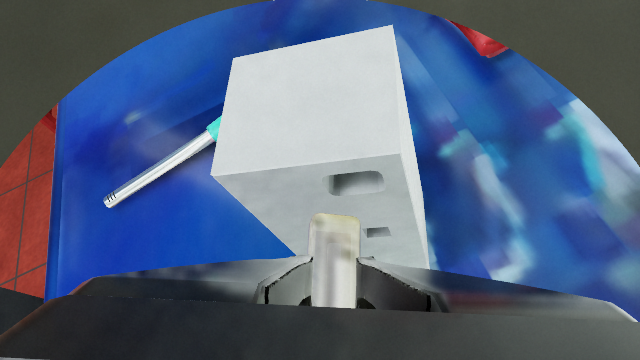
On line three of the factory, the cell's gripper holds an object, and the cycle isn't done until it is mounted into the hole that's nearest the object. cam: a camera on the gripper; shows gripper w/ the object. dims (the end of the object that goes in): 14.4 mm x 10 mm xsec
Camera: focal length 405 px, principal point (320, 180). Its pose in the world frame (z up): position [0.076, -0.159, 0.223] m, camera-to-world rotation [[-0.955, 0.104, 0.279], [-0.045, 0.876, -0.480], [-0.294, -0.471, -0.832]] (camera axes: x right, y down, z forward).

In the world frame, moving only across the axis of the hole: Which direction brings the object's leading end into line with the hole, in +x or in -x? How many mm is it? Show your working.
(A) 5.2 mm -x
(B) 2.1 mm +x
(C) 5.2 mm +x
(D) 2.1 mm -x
Move right ≈ 5.9 mm, along [-0.97, 0.00, -0.25]
Move away from the camera ≈ 2.0 mm, along [0.25, 0.00, -0.97]
x: 5.9 × -0.97 + 2.0 × 0.25 = -5.2 mm
Answer: A
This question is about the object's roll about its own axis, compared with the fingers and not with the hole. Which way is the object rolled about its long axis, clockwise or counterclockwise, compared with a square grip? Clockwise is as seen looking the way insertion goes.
clockwise
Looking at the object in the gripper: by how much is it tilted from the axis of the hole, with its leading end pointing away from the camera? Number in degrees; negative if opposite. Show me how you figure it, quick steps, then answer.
Leading end at (334, 217)
20 mm back along its center line: (332, 286)
If it were straight, that would be at (332, 285)
The difference has a component of 1.2 px away from the camera
At about 0.93 px/mm, that's 1.2 / 0.93 = 1.3 mm
Its back end leans asin(1.3 / 20) = 4° that way, so its leading end points towards the camera
Answer: -4
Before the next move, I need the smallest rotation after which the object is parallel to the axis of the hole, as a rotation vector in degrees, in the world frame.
[3, 0, 1]
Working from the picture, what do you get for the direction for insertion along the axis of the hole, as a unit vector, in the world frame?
[0.01, -1.00, 0.00]
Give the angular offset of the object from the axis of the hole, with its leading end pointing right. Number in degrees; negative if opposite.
1
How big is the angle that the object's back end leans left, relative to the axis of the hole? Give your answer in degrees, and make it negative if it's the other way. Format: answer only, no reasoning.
1
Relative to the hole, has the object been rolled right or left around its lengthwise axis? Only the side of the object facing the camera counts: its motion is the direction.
right
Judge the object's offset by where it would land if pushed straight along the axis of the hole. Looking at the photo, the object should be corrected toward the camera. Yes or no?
No
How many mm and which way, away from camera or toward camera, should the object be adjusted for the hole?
2.0 mm away from the camera.
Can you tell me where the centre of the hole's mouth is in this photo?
(354, 184)
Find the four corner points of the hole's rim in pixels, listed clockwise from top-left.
(318, 176), (380, 169), (387, 191), (331, 196)
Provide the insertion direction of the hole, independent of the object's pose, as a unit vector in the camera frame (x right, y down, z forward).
[0.04, -0.88, 0.48]
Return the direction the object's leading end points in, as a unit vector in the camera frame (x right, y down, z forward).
[0.05, -0.91, 0.42]
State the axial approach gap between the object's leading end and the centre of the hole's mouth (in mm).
12.4 mm
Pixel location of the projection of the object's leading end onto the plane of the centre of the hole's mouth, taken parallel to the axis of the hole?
(335, 180)
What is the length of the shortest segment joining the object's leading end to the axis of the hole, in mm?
6.2 mm
